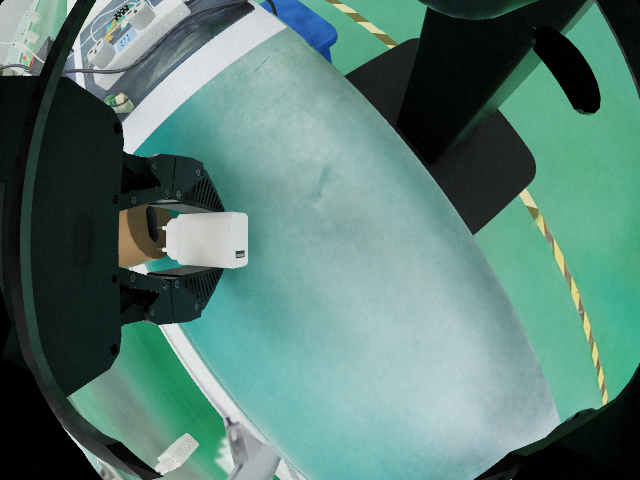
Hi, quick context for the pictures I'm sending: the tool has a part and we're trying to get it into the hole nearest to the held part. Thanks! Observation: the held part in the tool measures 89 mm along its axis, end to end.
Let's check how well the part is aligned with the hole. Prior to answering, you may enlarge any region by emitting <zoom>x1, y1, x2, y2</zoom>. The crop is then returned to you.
<zoom>100, 150, 250, 300</zoom>
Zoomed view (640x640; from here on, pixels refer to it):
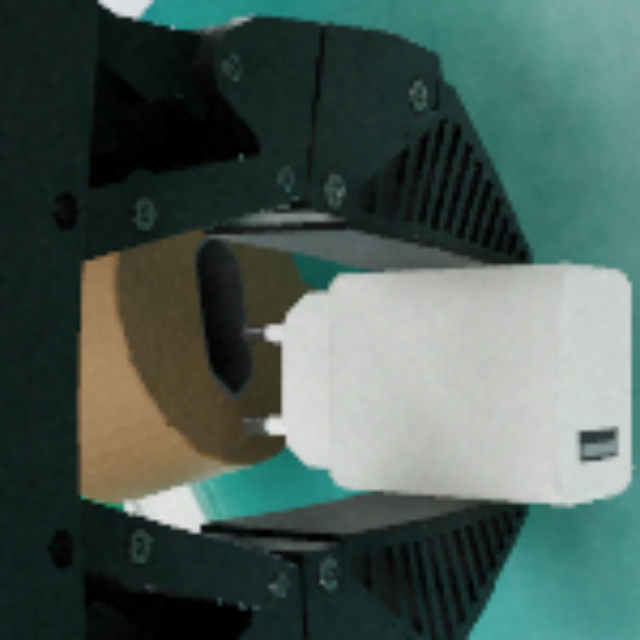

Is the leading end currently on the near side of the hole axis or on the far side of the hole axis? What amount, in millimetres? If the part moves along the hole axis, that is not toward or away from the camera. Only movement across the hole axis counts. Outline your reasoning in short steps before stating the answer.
Leading end at [244, 378], hole at [223, 313]
Gap along the axis ≈ 5.1 mm
Pushed straight in, it lands at [227, 384]
Its miss has a component of 18.2 px to the near side
Scale that way ≈ 2.94 px/mm
Offset = 18.2 / 2.94 = 6.2 mm
Final answer: near side, 6.2 mm

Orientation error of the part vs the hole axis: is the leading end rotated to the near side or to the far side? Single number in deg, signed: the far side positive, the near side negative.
11

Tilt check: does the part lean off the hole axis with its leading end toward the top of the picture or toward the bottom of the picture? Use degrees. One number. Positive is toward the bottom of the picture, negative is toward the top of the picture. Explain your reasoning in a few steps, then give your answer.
Leading end at [244, 378]
50 mm back along its center line: [420, 381]
If it were straight, that would be at [433, 315]
The difference has a component of 55.9 px toward the bottom of the picture
At about 5.38 px/mm, that's 55.9 / 5.38 = 10.4 mm
Its rear end leans asin(10.4 / 50) = 12° that way, so its leading end points toward the top of the picture
Final answer: -12

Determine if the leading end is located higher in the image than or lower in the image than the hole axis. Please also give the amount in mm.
lower, 14.3 mm

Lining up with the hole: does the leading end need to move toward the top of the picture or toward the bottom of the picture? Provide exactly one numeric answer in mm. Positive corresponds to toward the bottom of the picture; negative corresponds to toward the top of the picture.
-14.3

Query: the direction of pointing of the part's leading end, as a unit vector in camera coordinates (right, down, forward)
[-0.97, -0.01, 0.25]

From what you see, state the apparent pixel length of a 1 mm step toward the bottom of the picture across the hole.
4.7

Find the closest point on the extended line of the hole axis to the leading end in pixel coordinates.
[240, 307]
